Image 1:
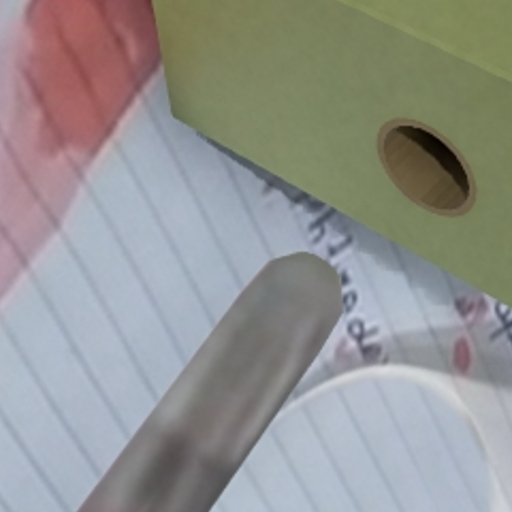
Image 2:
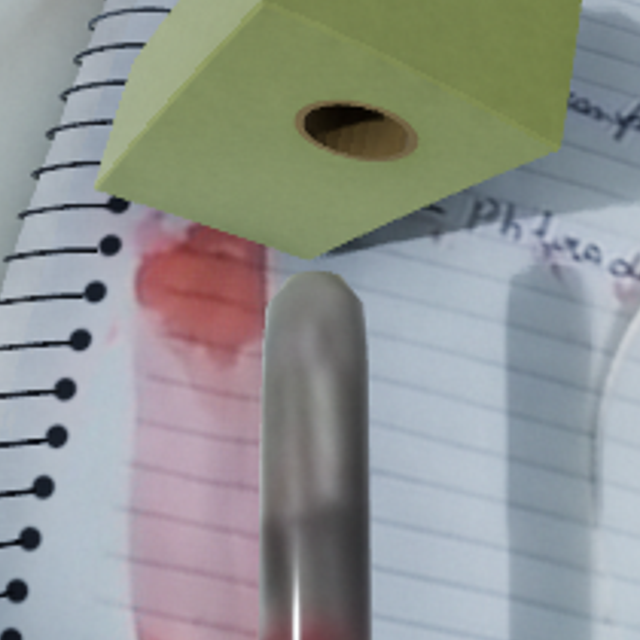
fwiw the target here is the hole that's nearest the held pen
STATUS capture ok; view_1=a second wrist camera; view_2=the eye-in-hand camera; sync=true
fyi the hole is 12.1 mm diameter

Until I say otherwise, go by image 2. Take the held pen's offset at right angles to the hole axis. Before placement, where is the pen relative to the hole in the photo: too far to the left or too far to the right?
It's too far to the left.
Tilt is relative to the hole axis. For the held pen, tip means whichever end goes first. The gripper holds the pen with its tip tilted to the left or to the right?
The tip is tilted to the left.
